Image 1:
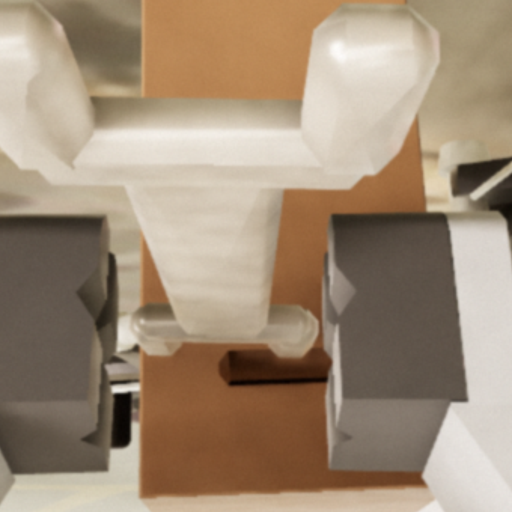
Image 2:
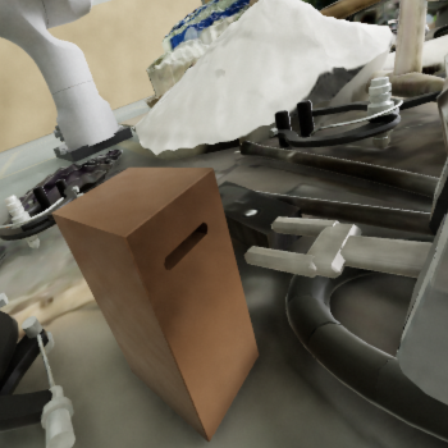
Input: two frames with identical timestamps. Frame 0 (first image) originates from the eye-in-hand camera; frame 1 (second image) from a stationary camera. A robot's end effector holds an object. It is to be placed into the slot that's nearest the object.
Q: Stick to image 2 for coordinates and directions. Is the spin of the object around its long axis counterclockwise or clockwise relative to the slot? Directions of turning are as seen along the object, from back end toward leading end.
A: Clockwise

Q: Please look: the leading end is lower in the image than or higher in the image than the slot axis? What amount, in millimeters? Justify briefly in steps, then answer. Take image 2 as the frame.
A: Leading end at (261, 238), slot at (187, 245)
Gap along the axis ≈ 17.9 mm
Pushed straight in, it lands at (204, 227)
Its miss has a component of 21.5 px up in the image
Scale that way ≈ 3.3 px/mm
Offset = 21.5 / 3.3 = 6.5 mm
So: 6.5 mm higher

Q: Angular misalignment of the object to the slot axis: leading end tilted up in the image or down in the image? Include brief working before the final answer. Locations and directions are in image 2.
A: Leading end at (261, 238)
20 mm back along its center line: (354, 250)
If it were straight, that would be at (355, 257)
The difference has a component of 6.3 px up in the image
At about 4.84 px/mm, that's 6.3 / 4.84 = 1.3 mm
Its back end leans asin(1.3 / 20) = 4° that way, so its leading end points down in the image
So: Down

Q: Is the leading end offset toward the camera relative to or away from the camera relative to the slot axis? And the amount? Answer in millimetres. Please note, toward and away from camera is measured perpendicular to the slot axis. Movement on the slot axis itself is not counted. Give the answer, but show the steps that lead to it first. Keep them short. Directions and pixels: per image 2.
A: Leading end at (261, 238), slot at (187, 245)
Gap along the axis ≈ 17.9 mm
Pushed straight in, it lands at (204, 227)
Its miss has a component of 13.1 px away from the camera
Scale that way ≈ 2.0 px/mm
Offset = 13.1 / 2.0 = 6.6 mm
So: 6.6 mm away

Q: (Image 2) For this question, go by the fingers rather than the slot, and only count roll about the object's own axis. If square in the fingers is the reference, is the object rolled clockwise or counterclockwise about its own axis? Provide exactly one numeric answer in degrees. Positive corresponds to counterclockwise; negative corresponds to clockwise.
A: -1

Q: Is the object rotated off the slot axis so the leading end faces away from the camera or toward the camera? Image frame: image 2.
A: Away
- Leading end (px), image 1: (225, 341)
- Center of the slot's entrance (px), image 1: (299, 365)
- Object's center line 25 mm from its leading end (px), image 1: (221, 311)
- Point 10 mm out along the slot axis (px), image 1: (302, 349)
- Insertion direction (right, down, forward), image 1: [0.00, 0.42, 0.91]
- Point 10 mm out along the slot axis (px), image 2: (216, 253)
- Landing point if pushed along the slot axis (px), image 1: (228, 371)

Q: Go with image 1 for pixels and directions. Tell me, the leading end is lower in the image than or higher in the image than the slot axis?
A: Lower

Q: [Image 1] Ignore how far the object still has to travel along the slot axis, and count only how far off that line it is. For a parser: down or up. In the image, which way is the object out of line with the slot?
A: down

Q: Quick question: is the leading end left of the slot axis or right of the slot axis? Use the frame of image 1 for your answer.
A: Left

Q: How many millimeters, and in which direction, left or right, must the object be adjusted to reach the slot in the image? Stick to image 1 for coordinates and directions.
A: 9.2 mm, right
